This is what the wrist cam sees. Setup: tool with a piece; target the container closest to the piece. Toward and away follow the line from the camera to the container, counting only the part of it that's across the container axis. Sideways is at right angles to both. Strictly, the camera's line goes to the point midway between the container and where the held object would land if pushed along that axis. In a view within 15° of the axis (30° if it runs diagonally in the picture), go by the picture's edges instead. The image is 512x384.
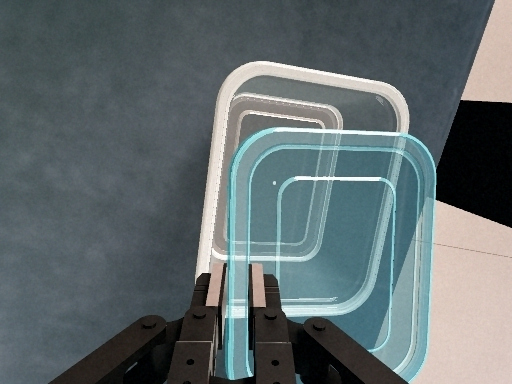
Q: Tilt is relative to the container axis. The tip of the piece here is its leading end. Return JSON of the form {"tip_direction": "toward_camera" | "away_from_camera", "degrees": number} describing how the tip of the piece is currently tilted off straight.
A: {"tip_direction": "away_from_camera", "degrees": 7}
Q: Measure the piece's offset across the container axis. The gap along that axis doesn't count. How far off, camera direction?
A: 25 mm too far from the camera.
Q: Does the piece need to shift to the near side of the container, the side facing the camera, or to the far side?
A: near
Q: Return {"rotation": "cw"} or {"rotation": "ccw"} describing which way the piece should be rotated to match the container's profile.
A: {"rotation": "cw"}
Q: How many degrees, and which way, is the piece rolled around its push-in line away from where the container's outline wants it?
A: 4° counterclockwise.
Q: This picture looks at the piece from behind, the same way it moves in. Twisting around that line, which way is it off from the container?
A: Counterclockwise.
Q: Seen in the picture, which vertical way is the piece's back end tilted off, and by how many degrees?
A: Up, 7°
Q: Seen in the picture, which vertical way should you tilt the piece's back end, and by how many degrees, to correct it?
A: Down, 7°
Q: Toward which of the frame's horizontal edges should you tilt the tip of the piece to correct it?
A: Toward the top edge
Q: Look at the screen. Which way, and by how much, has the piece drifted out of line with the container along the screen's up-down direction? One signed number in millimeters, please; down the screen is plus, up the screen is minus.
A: +20 mm
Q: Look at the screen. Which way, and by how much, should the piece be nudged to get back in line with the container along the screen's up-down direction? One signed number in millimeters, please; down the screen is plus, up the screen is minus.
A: -20 mm
